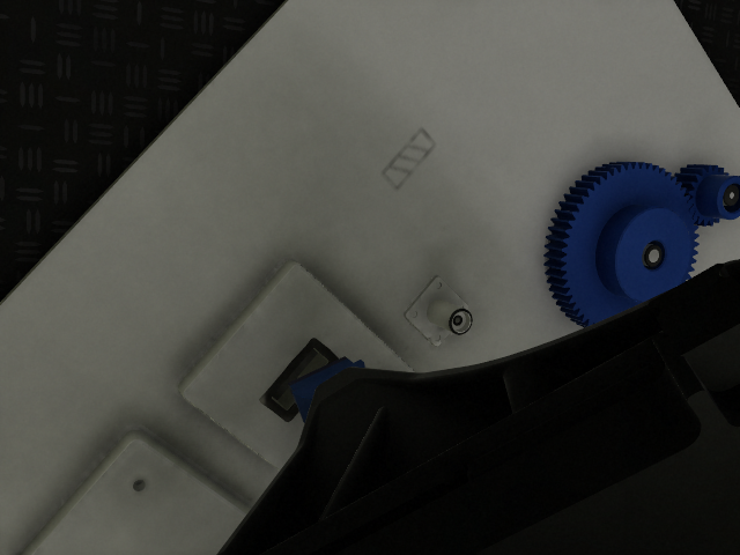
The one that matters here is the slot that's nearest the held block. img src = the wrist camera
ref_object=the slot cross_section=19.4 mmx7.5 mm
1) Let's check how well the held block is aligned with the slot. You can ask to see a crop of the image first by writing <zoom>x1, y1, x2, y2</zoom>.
<zoom>240, 300, 380, 440</zoom>
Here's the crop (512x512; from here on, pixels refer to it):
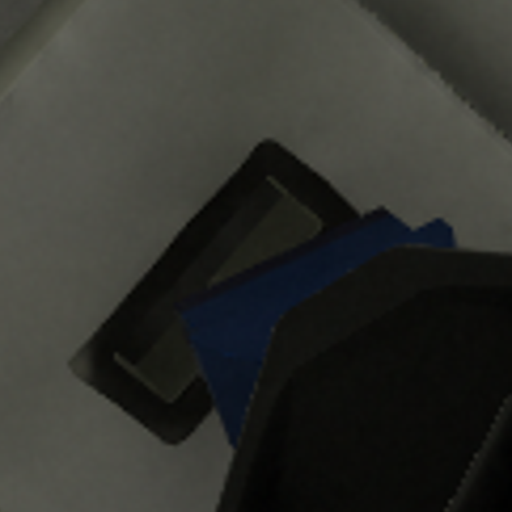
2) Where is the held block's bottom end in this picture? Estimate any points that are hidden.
(291, 289)
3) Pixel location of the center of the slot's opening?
(221, 291)
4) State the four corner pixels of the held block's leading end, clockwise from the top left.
(171, 304), (382, 205), (406, 276), (198, 375)
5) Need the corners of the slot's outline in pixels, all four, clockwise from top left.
(268, 173), (330, 227), (174, 410), (109, 357)
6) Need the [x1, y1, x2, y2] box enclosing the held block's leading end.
[171, 205, 406, 375]
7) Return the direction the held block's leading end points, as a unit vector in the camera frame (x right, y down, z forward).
[-0.40, -0.19, 0.89]
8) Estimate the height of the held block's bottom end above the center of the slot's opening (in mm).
9.4 mm
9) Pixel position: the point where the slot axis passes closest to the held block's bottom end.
(260, 326)
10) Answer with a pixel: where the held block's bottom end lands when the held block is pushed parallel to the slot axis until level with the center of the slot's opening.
(251, 256)
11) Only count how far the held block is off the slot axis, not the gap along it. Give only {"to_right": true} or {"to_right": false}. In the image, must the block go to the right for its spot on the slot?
{"to_right": false}
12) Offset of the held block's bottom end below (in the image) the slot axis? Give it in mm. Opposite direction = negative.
-2.7
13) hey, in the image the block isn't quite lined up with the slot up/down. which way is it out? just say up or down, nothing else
up
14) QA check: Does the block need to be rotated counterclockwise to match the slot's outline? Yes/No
Yes
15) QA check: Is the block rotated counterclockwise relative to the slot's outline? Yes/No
No
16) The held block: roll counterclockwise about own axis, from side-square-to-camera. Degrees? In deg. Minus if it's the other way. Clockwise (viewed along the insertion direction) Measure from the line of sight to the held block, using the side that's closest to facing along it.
-25.1
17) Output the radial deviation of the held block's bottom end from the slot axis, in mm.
3.7 mm
